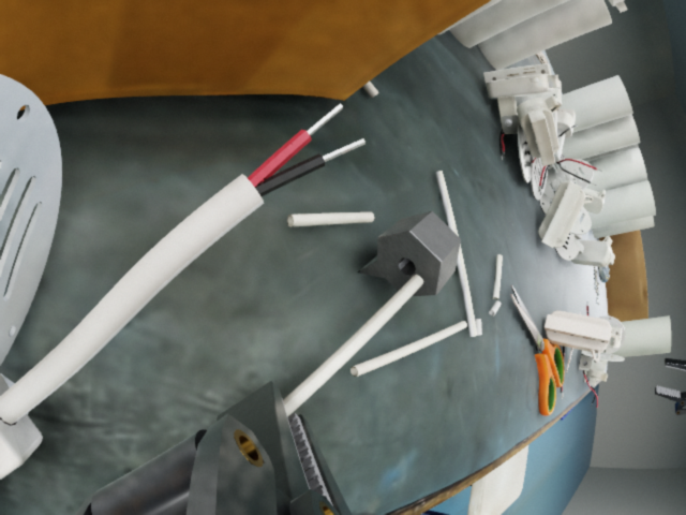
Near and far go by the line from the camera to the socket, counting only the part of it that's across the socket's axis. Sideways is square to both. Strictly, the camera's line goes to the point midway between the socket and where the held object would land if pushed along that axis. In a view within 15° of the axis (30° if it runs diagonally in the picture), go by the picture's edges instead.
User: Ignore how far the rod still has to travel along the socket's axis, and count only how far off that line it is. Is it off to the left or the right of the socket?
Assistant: right

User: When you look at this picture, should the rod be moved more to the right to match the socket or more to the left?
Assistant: left

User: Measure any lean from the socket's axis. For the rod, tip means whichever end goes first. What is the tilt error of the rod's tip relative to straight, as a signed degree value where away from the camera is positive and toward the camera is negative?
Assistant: -11°
